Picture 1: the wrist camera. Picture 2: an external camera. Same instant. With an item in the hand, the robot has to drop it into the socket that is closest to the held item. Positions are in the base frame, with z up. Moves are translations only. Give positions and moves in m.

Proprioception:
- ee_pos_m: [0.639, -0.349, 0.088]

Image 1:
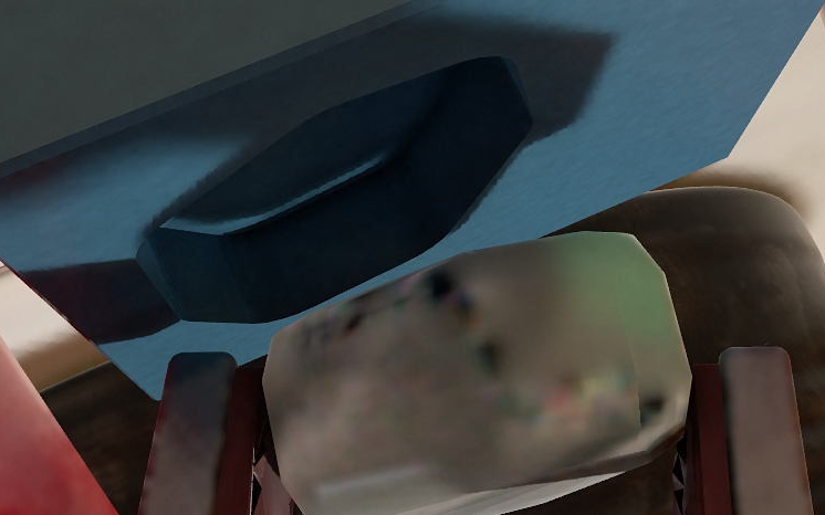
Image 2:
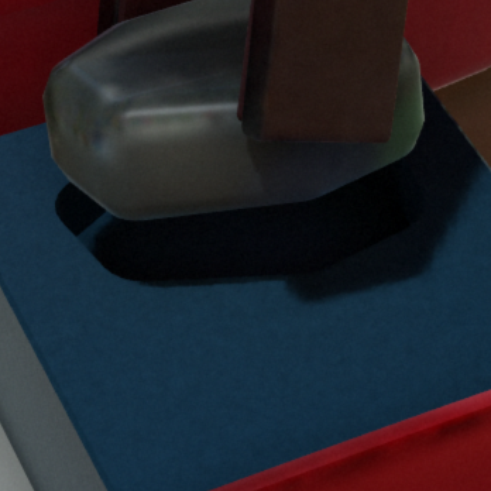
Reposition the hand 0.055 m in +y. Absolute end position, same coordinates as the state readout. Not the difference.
[0.639, -0.294, 0.088]
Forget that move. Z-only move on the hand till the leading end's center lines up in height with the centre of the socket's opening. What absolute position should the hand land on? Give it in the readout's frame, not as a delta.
[0.639, -0.349, 0.077]
